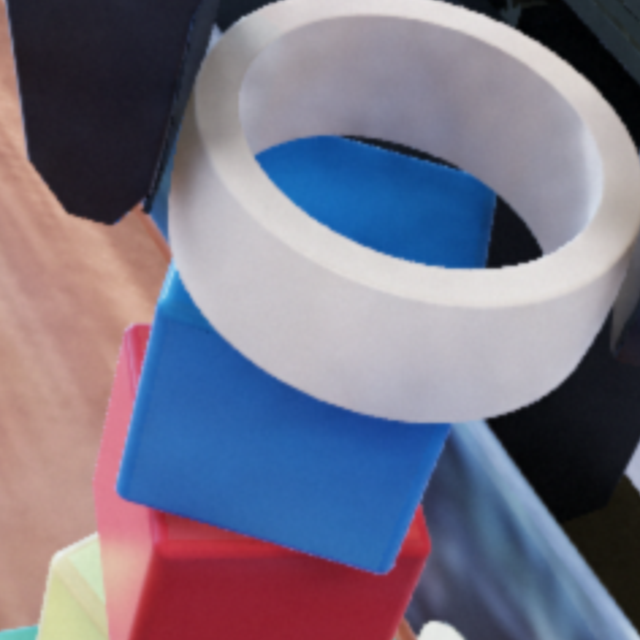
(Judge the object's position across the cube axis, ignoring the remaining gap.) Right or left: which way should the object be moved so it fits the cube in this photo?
left
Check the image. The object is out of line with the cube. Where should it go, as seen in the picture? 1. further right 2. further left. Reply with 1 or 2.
2
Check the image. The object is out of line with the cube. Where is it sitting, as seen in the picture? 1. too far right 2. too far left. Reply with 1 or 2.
1
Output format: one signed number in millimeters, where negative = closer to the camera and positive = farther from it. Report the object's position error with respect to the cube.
-3.5
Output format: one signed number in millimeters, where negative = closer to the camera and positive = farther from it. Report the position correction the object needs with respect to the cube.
3.5
